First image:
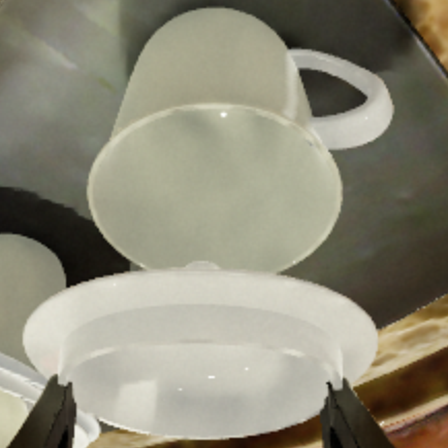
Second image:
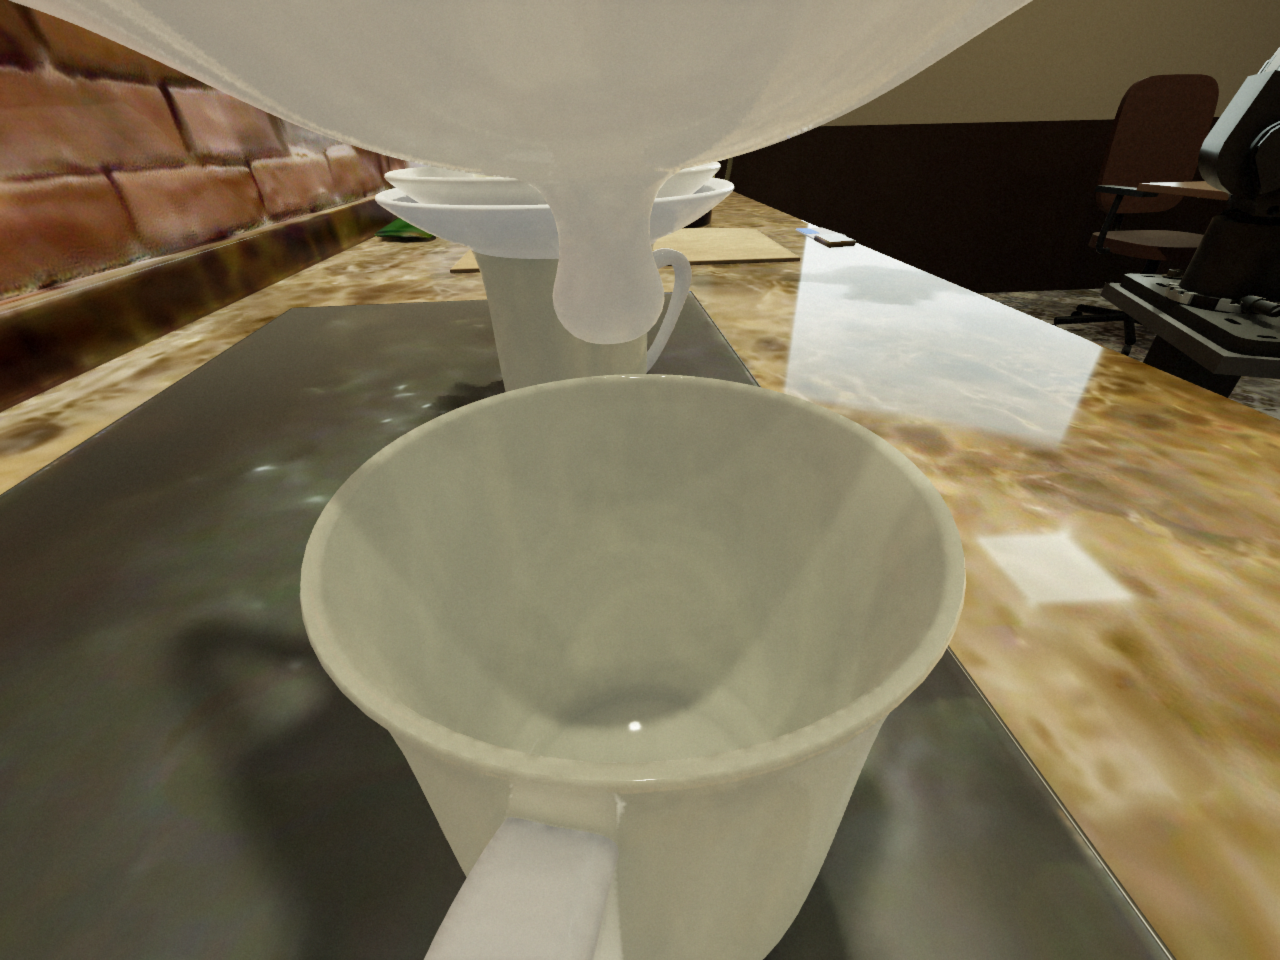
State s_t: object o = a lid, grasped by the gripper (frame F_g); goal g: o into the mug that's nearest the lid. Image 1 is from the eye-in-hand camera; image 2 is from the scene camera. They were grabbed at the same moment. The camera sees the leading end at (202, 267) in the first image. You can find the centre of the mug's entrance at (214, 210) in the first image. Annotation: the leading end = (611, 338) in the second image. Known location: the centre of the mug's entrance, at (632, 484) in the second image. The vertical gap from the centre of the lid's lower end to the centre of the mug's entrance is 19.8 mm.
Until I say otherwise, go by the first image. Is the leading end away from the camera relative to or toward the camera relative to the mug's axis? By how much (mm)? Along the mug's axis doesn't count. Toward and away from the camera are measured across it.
6 mm away
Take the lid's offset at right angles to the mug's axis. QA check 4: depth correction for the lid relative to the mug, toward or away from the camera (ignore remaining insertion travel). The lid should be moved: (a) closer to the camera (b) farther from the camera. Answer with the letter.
a
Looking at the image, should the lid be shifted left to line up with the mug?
No
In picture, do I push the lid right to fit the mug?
Yes
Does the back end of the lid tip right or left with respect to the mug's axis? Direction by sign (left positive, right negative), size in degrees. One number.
-1
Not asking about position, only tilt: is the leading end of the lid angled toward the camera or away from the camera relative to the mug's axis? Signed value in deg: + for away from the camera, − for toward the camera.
-1
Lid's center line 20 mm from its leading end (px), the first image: (201, 320)
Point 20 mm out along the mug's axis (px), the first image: (213, 256)
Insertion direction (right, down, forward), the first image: [0.04, -0.55, 0.83]
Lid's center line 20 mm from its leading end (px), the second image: (600, 173)
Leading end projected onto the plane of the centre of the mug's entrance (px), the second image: (617, 461)
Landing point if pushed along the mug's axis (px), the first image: (203, 222)
